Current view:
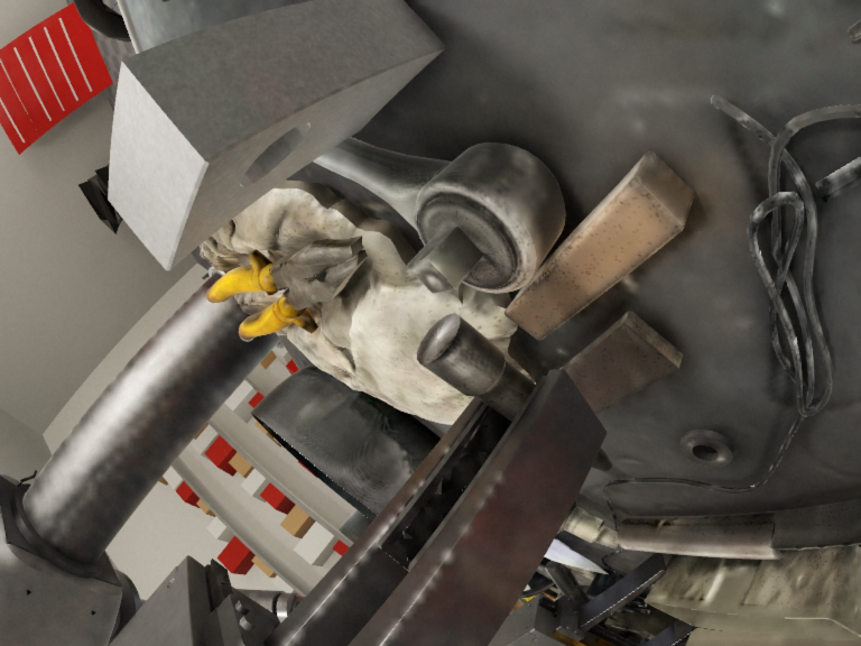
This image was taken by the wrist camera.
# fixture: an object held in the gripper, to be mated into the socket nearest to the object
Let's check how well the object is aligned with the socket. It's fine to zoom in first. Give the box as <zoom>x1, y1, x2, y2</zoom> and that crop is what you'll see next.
<zoom>80, 80, 590, 590</zoom>
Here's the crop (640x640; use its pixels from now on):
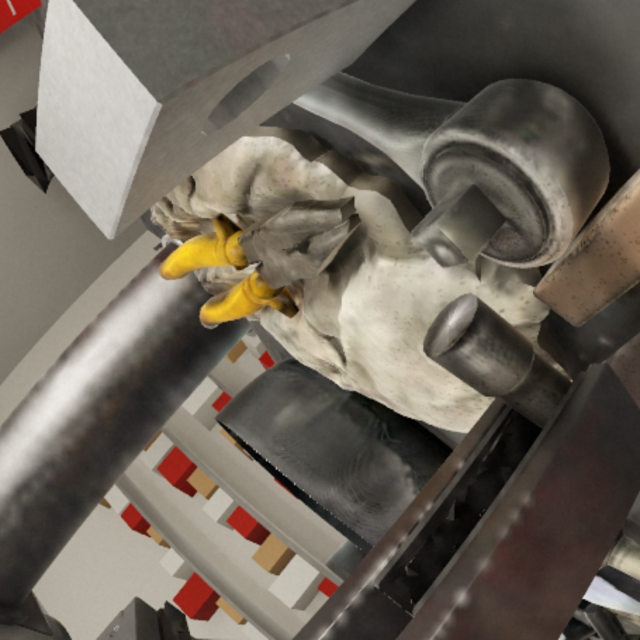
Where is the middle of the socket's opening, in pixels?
[245, 95]
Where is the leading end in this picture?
[449, 324]
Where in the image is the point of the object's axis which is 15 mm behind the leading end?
[511, 371]
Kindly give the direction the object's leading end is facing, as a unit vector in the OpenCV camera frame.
[-0.74, -0.57, -0.35]
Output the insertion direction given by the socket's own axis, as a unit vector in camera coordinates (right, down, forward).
[-0.63, -0.71, -0.31]
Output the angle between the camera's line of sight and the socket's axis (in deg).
78
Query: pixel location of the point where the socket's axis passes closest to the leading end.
[444, 318]
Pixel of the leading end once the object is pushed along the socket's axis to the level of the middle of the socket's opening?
[241, 91]
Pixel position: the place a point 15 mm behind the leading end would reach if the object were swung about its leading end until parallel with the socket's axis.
[502, 383]
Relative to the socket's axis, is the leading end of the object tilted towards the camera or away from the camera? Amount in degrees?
3° towards
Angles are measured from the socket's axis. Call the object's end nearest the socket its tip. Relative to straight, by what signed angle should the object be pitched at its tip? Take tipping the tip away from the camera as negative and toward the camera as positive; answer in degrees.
-3°
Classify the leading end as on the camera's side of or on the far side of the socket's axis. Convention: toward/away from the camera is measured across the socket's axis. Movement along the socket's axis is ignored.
camera's side
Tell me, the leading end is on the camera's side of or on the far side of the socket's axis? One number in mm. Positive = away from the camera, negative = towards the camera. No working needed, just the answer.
-3.5
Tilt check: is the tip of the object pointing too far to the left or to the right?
left
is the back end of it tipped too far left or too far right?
right
